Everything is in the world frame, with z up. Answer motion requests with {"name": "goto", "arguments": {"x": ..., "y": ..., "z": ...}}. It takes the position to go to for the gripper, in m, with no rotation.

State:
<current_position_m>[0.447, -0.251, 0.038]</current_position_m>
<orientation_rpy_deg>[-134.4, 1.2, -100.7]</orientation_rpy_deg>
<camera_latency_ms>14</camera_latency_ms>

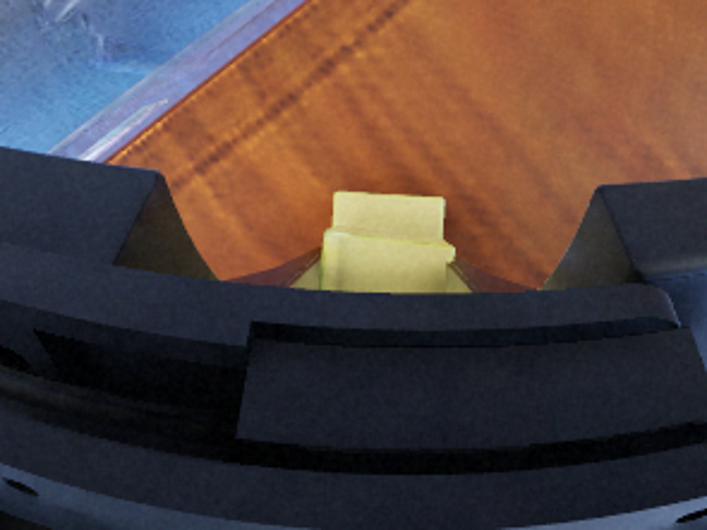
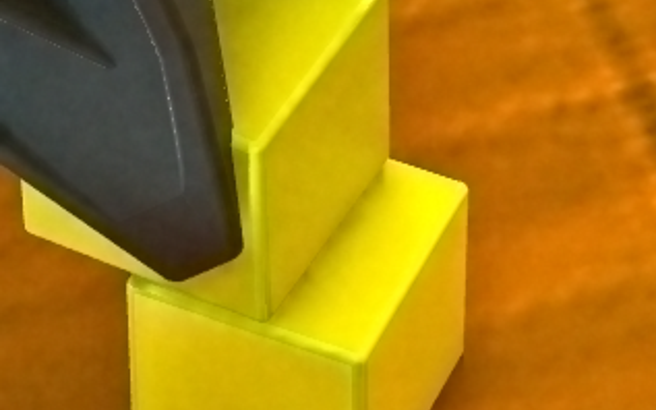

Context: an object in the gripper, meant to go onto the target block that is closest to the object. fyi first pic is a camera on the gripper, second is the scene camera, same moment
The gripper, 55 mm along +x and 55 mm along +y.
{"name": "goto", "arguments": {"x": 0.502, "y": -0.196, "z": 0.038}}
